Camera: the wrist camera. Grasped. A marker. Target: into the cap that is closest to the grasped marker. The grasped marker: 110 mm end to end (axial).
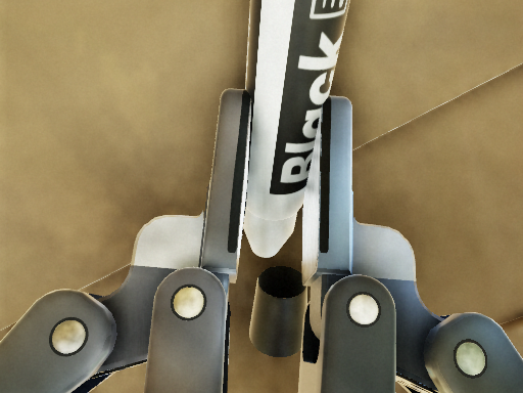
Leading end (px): (265, 246)
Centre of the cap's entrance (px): (282, 282)
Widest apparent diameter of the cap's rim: 48 px
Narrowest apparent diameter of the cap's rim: 32 px
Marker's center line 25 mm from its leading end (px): (274, 181)
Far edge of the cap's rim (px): (282, 266)
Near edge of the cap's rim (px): (281, 298)
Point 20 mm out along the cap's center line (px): (286, 227)
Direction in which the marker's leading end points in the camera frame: [-0.09, 0.73, 0.68]
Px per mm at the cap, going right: 3.3
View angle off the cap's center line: 50°
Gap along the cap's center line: 12.7 mm
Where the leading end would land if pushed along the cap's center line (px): (263, 280)

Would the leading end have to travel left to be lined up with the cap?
No

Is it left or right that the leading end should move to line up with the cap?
Right

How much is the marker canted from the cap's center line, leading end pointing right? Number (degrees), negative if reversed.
-4

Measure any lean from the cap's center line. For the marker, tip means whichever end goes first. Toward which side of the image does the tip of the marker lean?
Left

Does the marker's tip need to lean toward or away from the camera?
It needs to lean toward the camera.
